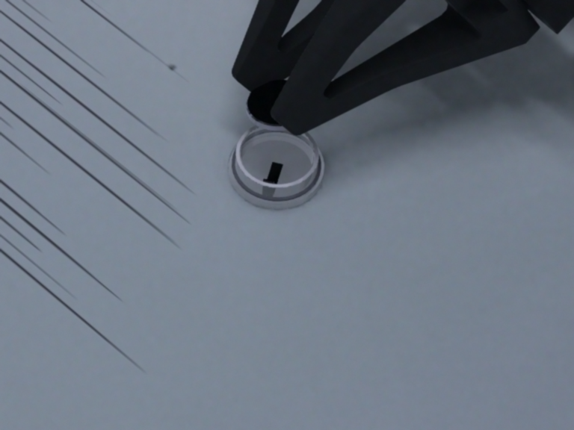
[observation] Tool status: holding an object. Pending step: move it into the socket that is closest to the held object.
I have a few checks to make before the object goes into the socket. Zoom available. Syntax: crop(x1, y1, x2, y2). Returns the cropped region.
crop(210, 70, 360, 220)
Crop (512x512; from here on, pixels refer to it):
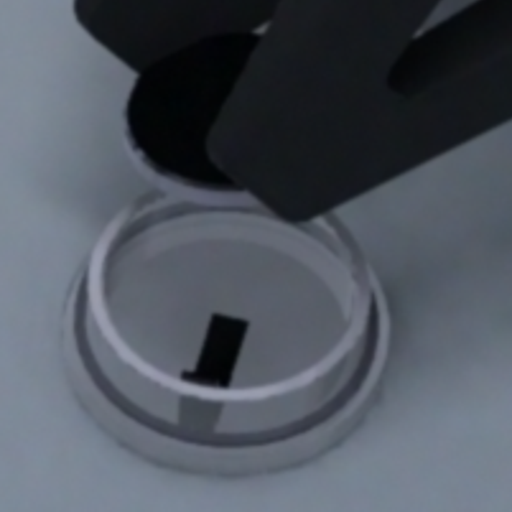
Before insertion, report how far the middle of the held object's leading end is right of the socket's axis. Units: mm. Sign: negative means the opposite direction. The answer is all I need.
-0.2
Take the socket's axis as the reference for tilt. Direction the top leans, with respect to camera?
Away from the camera.
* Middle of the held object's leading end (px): [238, 134]
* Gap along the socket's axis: 21.8 mm
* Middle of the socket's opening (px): [229, 285]
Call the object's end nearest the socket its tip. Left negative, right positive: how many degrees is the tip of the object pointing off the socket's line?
6°
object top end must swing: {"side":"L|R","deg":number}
{"side":"R","deg":6}
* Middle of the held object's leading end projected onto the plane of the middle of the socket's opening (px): [227, 284]
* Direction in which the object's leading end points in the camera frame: [0.06, 0.69, 0.72]
